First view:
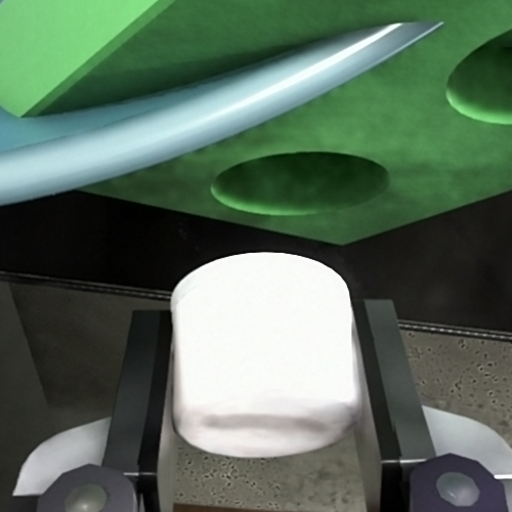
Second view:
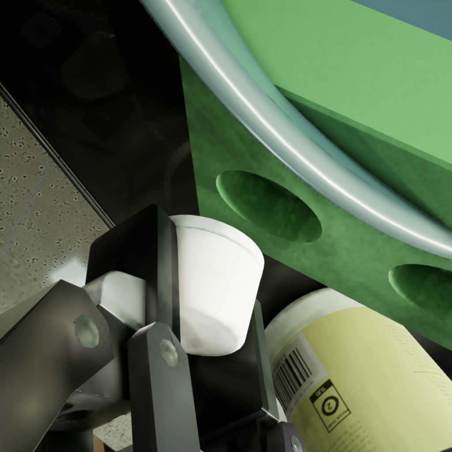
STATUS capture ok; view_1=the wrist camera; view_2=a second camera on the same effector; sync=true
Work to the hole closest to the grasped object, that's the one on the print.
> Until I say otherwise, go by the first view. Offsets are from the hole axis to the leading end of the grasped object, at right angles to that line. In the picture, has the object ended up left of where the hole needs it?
Yes
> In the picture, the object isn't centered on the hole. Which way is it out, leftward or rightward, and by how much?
Leftward, 8.4 mm
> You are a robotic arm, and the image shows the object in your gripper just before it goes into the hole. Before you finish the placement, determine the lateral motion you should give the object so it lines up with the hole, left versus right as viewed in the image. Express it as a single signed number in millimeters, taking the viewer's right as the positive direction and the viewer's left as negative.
+8.4 mm
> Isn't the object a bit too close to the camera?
No
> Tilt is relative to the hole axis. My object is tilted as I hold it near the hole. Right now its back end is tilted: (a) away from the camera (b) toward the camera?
b
